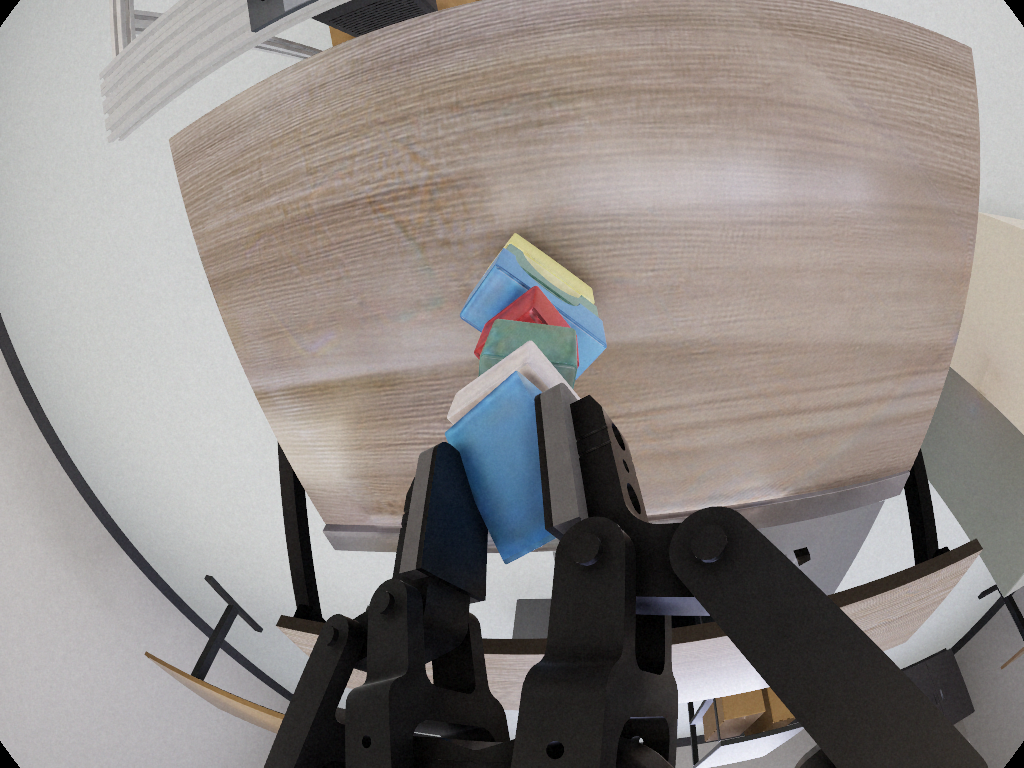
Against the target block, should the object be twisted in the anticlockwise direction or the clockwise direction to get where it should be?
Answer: clockwise

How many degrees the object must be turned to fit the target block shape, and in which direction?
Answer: 6° clockwise

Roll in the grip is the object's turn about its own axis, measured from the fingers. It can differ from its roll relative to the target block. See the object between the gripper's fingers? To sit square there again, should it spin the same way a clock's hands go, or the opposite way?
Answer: It should spin the same way as a clock's hands, by 13°.

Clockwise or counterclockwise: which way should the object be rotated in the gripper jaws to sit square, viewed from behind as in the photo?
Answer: Clockwise
